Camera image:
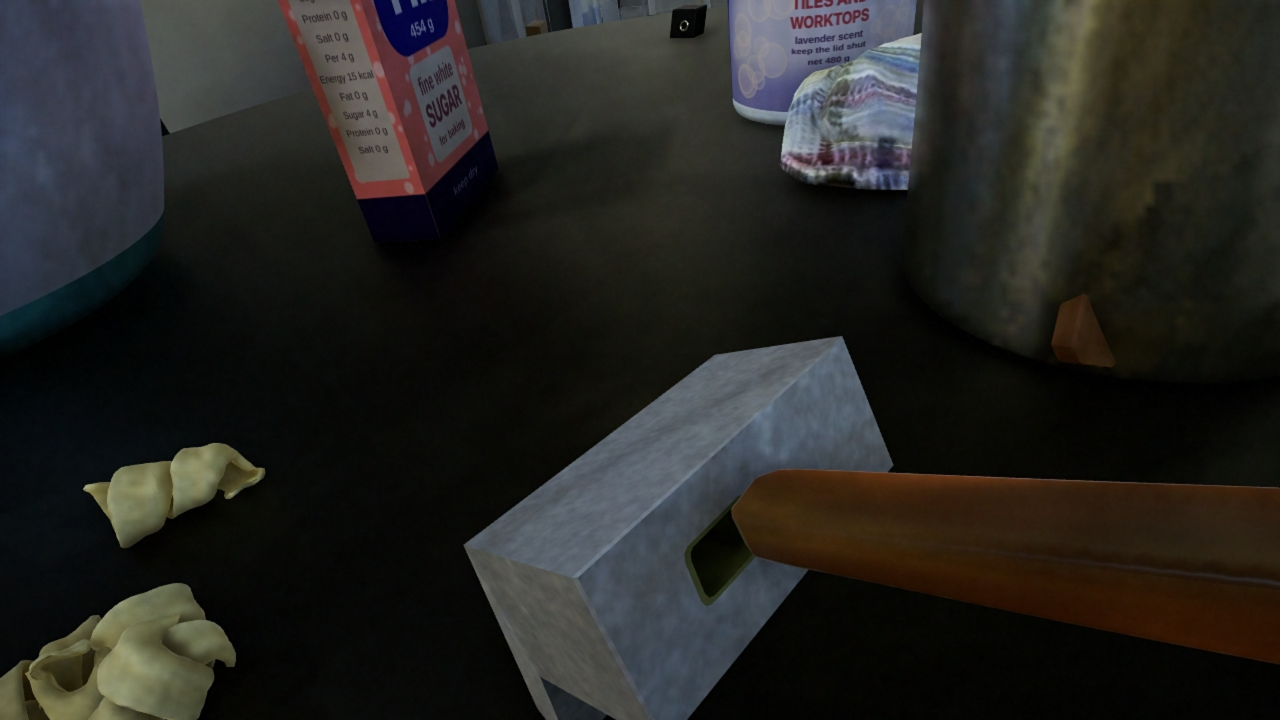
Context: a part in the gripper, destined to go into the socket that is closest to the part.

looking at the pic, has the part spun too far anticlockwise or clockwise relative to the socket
anticlockwise
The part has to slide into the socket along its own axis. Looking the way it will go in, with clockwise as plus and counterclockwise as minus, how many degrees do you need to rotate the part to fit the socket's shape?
+6°
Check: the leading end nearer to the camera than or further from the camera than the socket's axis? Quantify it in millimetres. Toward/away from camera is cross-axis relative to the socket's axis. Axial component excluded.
nearer, 2.5 mm
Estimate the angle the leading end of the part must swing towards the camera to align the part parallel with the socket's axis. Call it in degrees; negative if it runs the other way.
-1
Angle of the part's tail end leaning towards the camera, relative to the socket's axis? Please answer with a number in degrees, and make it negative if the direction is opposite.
-1
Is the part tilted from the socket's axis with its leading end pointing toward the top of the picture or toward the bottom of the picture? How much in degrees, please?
up, 1°
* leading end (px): (749, 509)
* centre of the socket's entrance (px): (725, 548)
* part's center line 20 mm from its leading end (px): (885, 526)
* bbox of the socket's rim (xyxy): [691, 503, 758, 597]
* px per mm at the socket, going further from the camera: 5.0
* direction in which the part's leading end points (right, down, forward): [-0.62, 0.08, 0.78]
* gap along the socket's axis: 6.1 mm
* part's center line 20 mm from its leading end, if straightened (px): (883, 524)
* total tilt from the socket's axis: 1°
